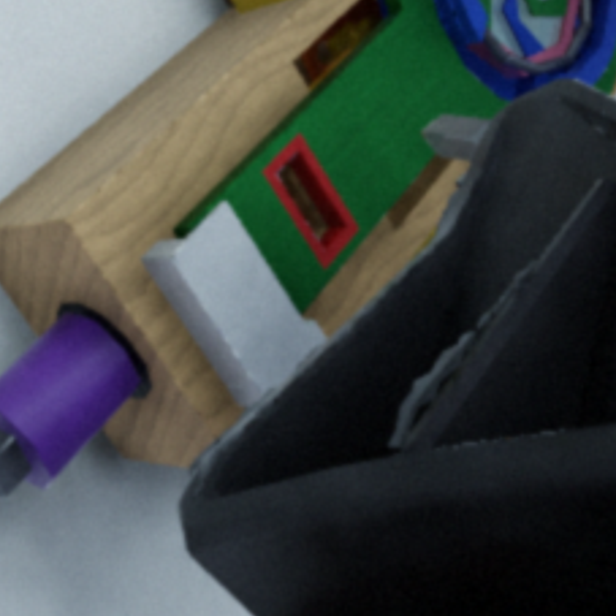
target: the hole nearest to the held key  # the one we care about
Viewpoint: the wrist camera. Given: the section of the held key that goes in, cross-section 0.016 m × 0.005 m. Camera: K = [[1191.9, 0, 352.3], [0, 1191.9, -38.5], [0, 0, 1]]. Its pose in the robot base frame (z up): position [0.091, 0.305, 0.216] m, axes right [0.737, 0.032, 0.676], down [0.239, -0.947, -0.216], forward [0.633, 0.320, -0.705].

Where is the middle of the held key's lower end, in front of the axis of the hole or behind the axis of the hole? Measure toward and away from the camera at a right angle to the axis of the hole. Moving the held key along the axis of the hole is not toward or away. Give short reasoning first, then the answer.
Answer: Leading end at (445, 159), hole at (312, 200)
Gap along the axis ≈ 37.2 mm
Pushed straight in, it lands at (300, 178)
Its miss has a component of 8.9 px toward the viewer
Scale that way ≈ 4.05 px/mm
Offset = 8.9 / 4.05 = 2.2 mm
Answer: In front
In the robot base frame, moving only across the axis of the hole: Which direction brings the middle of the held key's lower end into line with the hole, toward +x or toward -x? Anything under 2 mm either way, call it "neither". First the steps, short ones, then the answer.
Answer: Move toward the bottom of the picture ≈ 4.3 mm, along [0.21, -0.98, 0.00]
Move away from the viewer ≈ 2.2 mm, along [0.98, 0.21, 0.00]
x: 4.3 × 0.21 + 2.2 × 0.98 = 3.1 mm
Answer: +x
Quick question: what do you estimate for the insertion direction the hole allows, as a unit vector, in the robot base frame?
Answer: [0.00, 0.00, -1.00]
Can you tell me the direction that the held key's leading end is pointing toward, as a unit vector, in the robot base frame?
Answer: [0.21, 0.21, -0.96]
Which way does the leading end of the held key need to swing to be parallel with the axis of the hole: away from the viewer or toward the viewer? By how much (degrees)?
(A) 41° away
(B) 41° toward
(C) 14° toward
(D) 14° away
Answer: C
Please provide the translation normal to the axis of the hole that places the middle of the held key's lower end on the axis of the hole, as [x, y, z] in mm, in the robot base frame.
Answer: [3.1, -3.7, 0.0]
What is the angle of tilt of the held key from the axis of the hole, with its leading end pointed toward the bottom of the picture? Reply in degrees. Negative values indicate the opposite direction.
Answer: -10
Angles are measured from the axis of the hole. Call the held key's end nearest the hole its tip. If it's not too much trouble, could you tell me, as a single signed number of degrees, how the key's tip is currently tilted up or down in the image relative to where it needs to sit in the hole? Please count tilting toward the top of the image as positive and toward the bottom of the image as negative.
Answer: +10°
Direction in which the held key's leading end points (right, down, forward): [-0.49, 0.05, 0.87]
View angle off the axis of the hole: 41°
